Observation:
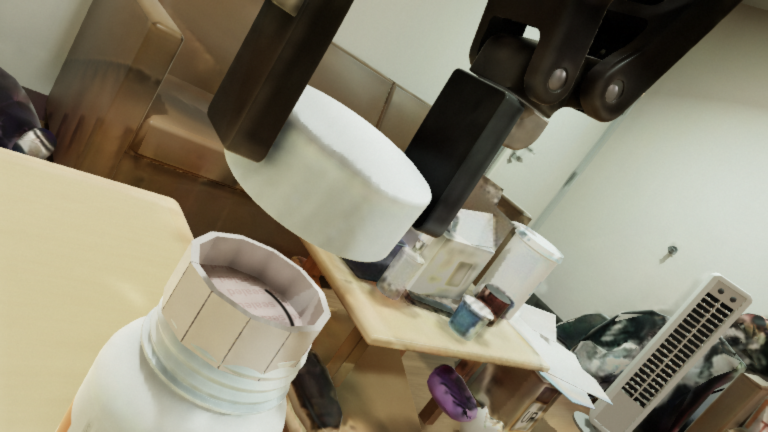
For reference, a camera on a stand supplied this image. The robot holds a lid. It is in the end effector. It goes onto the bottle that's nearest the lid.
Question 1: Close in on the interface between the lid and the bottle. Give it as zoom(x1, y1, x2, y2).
zoom(140, 90, 470, 420)
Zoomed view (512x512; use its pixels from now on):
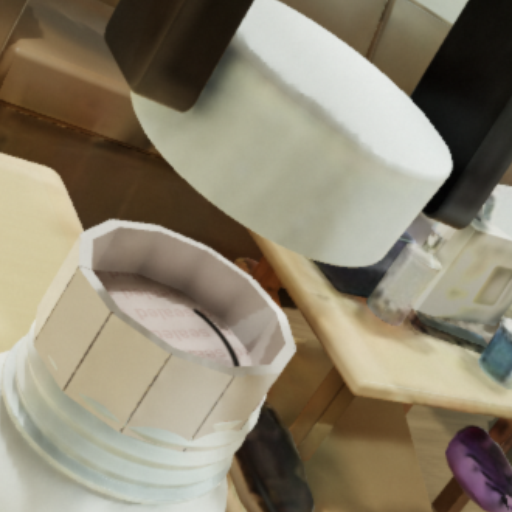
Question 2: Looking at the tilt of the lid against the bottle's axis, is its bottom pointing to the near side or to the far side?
Far side
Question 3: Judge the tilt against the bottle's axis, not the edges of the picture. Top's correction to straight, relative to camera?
5° away from the camera.
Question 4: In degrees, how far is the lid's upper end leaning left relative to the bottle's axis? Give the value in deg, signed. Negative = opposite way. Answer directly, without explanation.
-3
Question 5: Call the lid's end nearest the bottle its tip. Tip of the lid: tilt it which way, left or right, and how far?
3° to the right
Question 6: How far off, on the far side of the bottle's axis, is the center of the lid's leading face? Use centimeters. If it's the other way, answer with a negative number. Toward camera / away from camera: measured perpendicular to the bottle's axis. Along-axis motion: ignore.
-0.23
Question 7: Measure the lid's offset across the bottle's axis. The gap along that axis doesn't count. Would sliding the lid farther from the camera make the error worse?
No
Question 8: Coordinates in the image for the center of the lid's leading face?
(266, 162)
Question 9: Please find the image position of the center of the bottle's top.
(192, 293)
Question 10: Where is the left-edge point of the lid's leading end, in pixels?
(140, 72)
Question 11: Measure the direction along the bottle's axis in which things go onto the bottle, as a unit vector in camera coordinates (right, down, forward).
[-0.55, 0.80, 0.24]
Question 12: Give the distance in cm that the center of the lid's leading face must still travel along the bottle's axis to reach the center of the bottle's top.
2.54 cm
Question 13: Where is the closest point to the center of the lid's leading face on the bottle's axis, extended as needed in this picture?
(275, 162)
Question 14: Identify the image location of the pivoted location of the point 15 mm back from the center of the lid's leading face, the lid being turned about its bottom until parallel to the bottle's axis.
(320, 77)
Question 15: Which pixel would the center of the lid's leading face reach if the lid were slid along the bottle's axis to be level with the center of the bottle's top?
(182, 295)
